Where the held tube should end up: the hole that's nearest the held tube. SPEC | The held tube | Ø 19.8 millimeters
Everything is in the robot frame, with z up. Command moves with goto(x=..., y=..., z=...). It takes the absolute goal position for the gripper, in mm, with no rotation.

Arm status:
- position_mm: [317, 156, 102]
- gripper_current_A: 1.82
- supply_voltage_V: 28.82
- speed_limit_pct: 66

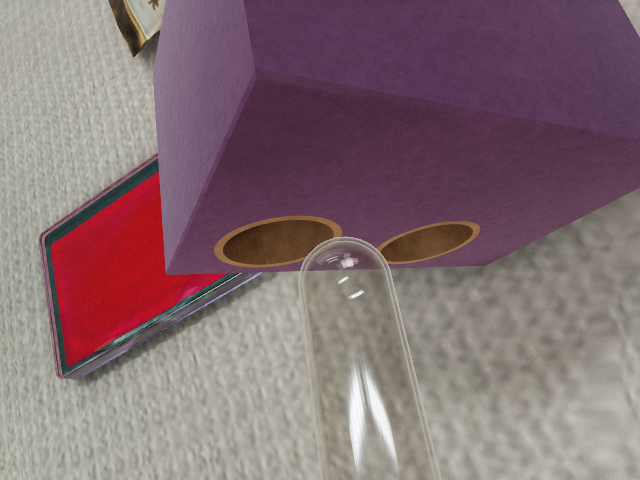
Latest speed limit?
66%

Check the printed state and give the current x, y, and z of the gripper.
[317, 156, 102]
